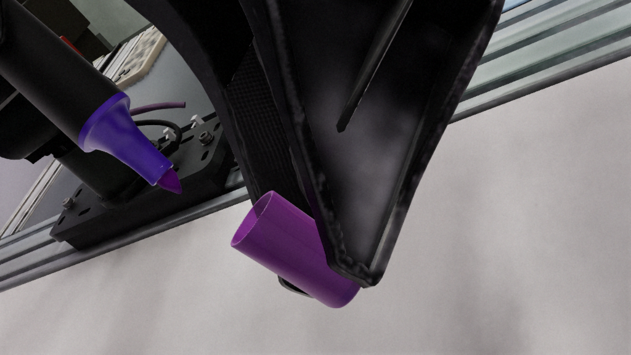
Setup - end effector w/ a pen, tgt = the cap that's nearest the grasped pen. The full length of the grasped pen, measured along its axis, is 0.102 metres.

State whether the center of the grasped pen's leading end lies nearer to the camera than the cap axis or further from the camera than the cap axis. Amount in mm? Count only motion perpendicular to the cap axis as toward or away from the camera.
13.3 mm further
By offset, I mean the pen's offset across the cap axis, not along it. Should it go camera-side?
Yes.
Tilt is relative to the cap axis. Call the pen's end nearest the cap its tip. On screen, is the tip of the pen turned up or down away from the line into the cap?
down
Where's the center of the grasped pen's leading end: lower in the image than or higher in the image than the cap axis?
Lower
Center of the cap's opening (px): [250, 218]
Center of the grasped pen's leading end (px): [182, 192]
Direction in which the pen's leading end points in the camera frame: [0.73, 0.67, 0.13]
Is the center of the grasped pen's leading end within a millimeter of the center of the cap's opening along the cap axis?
No
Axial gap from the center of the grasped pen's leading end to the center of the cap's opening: 17.9 mm
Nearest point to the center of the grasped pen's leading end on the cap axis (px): [190, 178]
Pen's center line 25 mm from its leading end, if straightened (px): [100, 138]
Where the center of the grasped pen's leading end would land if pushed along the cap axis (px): [237, 228]
